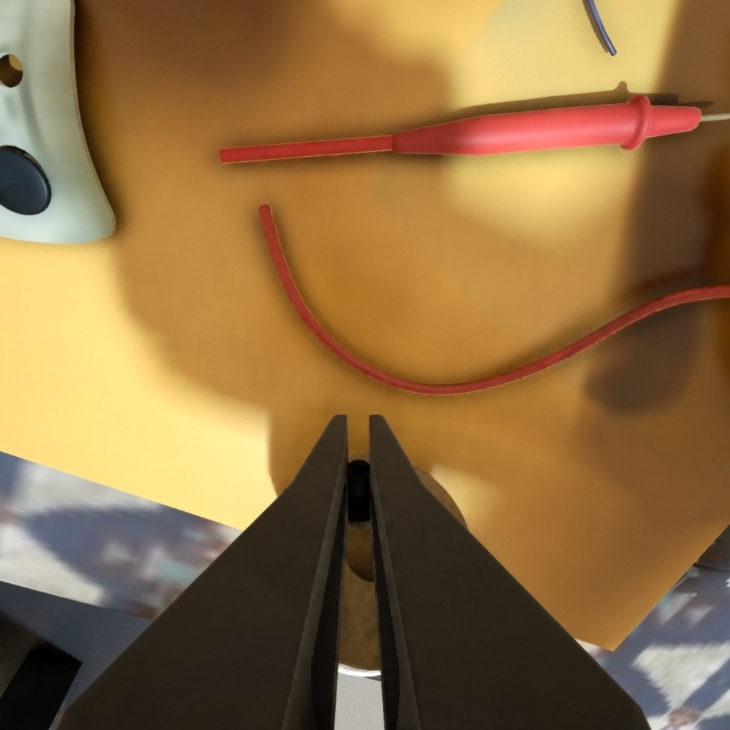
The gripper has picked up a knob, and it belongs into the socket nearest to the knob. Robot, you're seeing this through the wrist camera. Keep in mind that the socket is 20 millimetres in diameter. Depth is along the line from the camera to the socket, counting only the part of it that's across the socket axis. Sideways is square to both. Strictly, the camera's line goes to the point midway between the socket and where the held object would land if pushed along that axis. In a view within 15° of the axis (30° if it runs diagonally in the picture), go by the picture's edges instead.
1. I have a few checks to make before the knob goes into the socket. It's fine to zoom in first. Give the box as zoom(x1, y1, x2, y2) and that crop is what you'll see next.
zoom(220, 420, 430, 630)
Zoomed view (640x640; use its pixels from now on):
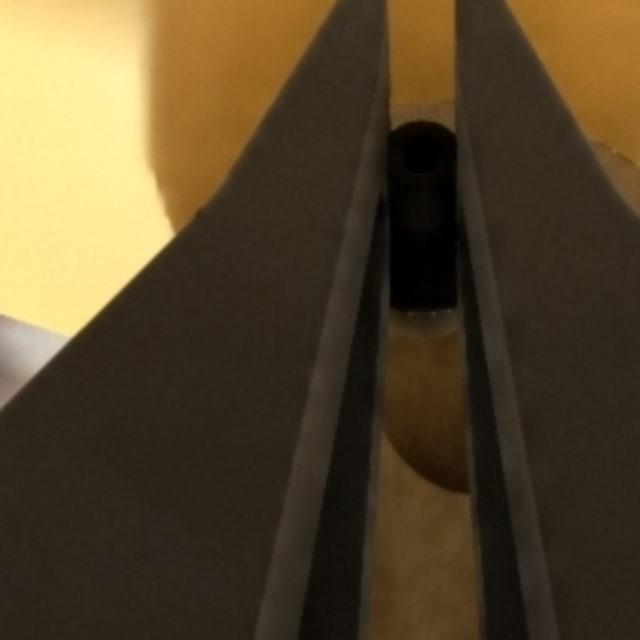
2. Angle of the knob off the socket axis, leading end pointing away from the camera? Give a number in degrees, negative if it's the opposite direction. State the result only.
-2
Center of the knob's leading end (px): (425, 283)
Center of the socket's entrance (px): (474, 385)
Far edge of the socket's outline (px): (518, 298)
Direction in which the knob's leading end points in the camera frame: [0.01, 0.70, 0.72]
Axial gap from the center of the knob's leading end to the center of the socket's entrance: 22.7 mm
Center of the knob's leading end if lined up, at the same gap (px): (521, 310)
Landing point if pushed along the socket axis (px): (391, 362)
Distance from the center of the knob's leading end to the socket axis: 8.5 mm
